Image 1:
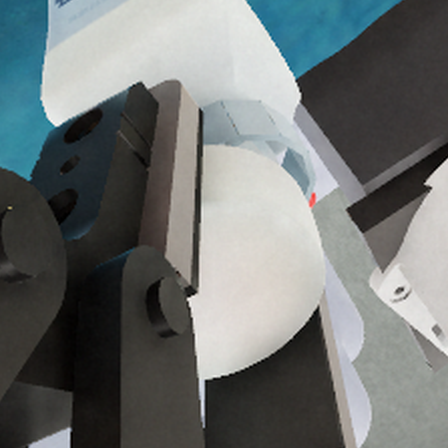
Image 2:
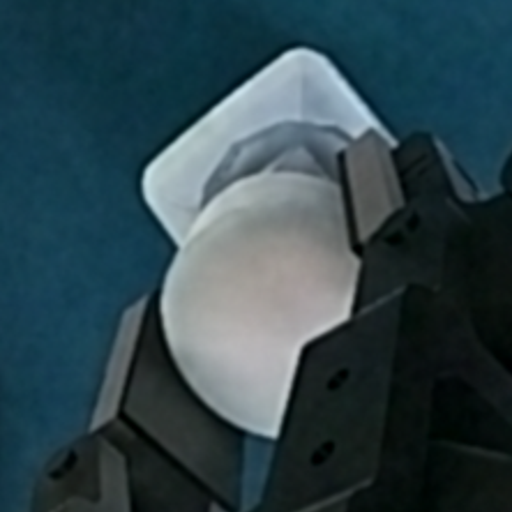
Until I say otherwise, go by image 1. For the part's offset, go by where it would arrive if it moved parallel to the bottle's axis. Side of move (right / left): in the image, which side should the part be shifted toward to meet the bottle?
Right
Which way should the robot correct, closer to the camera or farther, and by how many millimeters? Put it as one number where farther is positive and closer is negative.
+4.8 mm
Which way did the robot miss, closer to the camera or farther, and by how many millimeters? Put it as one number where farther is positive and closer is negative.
-4.8 mm
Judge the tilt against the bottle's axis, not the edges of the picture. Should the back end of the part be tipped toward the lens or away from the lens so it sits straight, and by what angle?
Away from the lens, 9°
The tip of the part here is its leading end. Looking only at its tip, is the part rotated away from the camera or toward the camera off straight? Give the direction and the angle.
Away from the camera, 9°
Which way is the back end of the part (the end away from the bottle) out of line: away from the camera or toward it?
Toward it
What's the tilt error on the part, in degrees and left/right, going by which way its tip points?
7° right
